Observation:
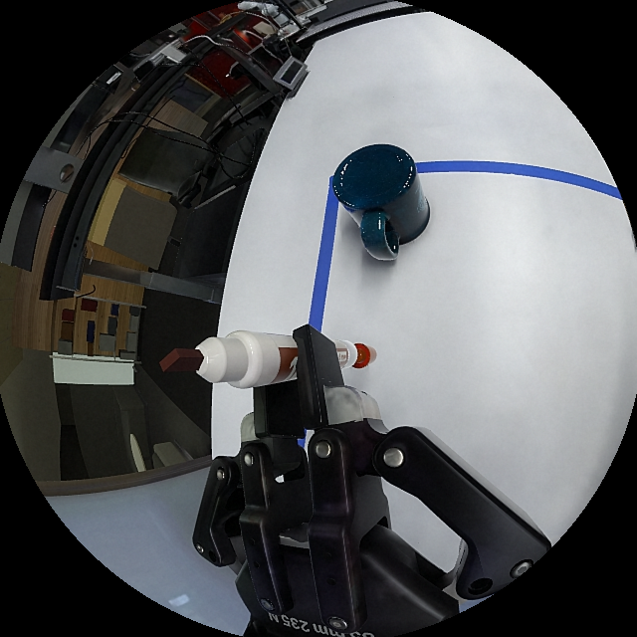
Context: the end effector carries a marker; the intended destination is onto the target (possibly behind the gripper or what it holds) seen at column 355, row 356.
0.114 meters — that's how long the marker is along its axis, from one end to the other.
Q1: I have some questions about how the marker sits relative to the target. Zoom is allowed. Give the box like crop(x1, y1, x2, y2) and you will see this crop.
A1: crop(290, 300, 390, 400)
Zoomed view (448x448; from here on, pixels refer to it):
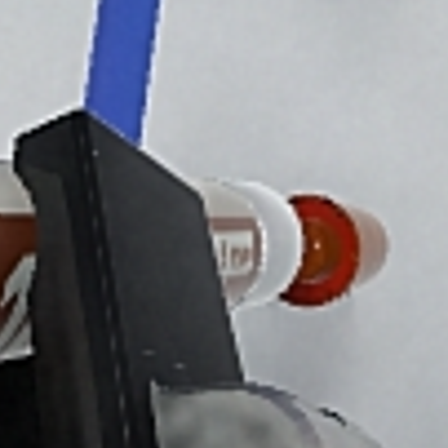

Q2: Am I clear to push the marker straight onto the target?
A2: No. Swing the marker's rear end 6 degrees to the far side, pivoting on its leading end. Move the marker 1.8 mm toward the bottom of the picture. Then guide it straight on.
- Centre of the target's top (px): [293, 252]
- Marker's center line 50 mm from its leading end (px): [71, 255]
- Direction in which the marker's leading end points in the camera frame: [0.44, 0.12, 0.89]
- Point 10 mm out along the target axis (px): [268, 254]
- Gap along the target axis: 18.5 mm
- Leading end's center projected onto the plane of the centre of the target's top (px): [293, 241]
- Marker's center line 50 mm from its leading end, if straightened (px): [29, 253]
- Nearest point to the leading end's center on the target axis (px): [244, 256]
